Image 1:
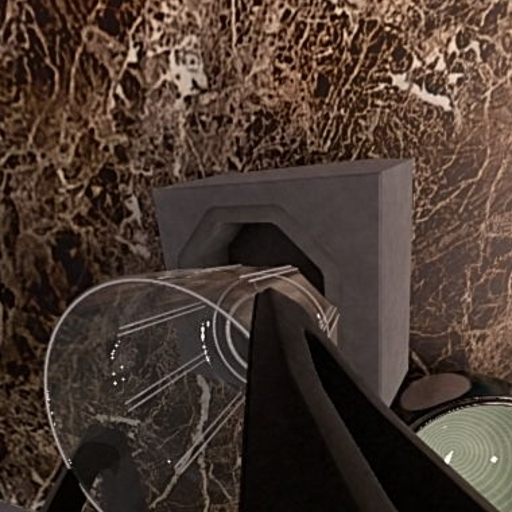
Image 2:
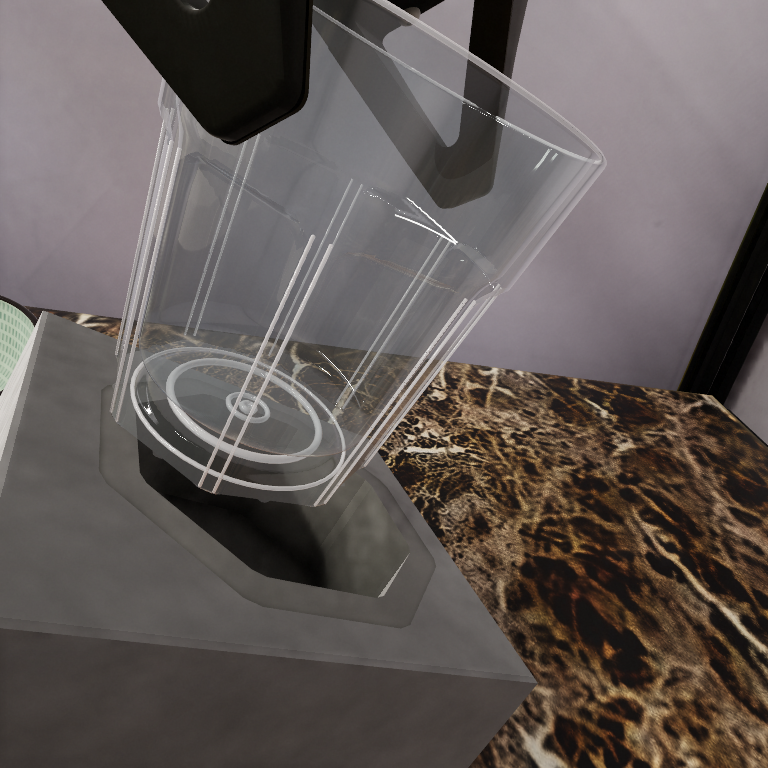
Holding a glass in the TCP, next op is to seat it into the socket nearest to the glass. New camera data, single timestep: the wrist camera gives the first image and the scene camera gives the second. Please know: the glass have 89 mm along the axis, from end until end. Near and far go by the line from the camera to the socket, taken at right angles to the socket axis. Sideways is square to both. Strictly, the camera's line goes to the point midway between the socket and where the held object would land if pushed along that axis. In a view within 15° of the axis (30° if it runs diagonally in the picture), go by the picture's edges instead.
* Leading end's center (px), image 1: [267, 333]
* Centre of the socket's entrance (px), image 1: [252, 298]
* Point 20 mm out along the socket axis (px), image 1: [228, 313]
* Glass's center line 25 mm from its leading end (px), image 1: [246, 351]
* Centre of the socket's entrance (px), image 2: [281, 481]
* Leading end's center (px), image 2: [245, 412]
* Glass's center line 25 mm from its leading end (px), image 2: [284, 330]
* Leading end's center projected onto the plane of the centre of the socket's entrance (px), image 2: [229, 439]
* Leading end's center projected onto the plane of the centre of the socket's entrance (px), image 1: [276, 326]

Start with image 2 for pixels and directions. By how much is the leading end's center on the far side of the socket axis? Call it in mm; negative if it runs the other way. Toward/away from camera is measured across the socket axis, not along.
6.0

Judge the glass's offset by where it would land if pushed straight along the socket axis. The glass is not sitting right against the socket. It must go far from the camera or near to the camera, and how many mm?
Near to the camera, by 6.0 mm.

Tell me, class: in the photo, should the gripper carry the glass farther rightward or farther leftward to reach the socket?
It should carry it farther rightward.

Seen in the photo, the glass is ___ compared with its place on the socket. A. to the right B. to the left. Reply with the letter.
B

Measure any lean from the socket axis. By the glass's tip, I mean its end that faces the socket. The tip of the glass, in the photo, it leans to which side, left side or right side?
right

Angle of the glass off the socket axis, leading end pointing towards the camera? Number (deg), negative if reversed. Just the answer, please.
-11

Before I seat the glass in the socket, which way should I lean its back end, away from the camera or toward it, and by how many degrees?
Away from the camera, by 11 degrees.
